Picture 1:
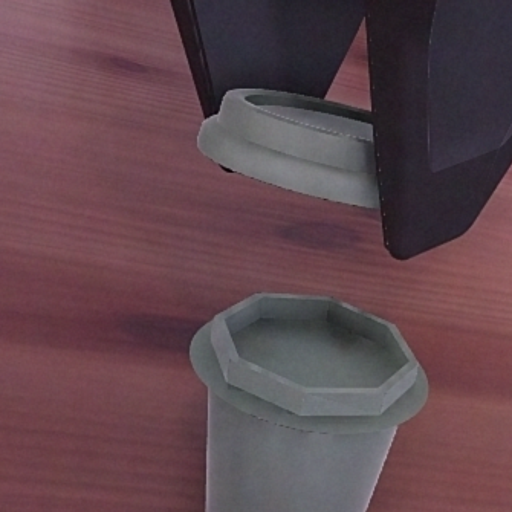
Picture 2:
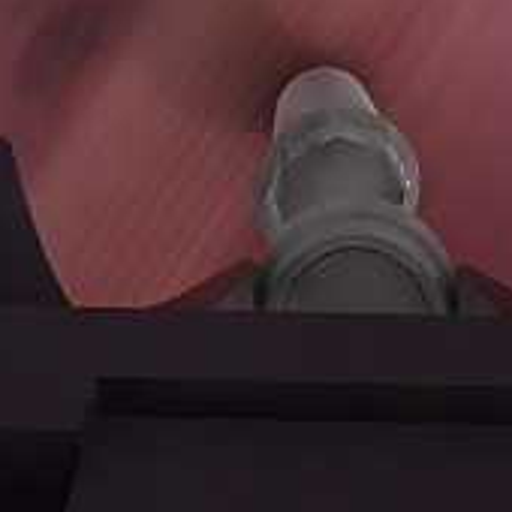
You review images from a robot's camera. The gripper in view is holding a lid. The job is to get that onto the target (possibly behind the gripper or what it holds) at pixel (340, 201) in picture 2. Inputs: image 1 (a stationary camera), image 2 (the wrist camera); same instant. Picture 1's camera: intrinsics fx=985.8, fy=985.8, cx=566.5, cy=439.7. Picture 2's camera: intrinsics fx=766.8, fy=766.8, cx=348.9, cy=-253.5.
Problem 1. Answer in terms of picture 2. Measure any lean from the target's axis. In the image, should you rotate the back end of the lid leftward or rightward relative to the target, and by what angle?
Rightward, 6.8°
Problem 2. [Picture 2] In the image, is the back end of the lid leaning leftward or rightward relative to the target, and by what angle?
Leftward, 6.8°
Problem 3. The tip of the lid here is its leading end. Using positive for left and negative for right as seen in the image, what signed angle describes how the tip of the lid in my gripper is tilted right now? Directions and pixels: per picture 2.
-6.8°
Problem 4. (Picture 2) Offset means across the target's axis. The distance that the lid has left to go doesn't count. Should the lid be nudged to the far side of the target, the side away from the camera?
No
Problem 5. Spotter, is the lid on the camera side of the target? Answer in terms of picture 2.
No
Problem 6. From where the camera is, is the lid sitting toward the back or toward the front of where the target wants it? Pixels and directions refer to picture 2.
back
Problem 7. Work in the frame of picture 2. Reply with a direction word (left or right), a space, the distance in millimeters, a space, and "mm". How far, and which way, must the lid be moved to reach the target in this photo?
right 1 mm
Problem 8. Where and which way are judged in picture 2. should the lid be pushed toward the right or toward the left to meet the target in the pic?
toward the right
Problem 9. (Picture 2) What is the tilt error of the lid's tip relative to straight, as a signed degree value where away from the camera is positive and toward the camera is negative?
+6.6°
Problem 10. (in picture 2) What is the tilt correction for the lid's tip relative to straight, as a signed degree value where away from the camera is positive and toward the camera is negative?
-6.6°
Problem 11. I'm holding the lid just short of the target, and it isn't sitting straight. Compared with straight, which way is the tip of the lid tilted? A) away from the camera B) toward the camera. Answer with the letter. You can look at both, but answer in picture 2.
A
